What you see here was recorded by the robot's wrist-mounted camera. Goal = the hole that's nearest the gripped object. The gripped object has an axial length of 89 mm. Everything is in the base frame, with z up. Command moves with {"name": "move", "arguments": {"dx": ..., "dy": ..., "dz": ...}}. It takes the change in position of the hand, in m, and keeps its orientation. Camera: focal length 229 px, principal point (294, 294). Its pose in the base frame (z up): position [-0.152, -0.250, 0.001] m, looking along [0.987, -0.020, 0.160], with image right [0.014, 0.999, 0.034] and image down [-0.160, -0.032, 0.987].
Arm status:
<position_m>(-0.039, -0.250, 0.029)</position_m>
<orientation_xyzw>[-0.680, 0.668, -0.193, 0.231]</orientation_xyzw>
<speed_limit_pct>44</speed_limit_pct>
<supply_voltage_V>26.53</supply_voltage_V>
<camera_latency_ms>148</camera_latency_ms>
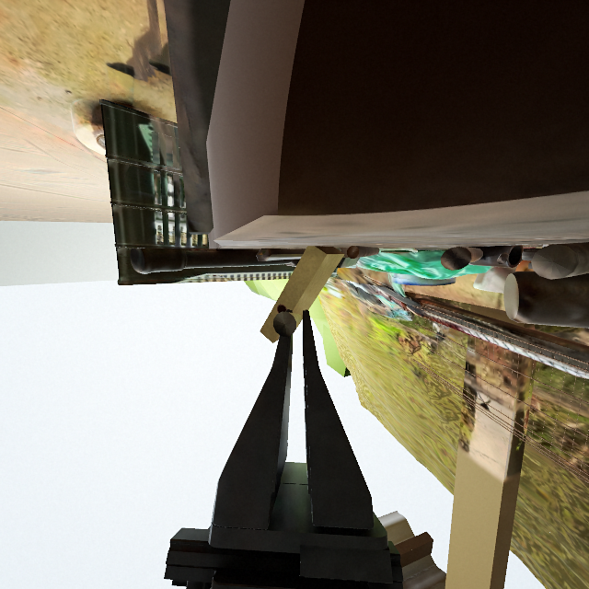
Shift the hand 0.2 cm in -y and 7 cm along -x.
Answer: {"name": "move", "arguments": {"dx": -0.070, "dy": -0.002, "dz": 0.000}}
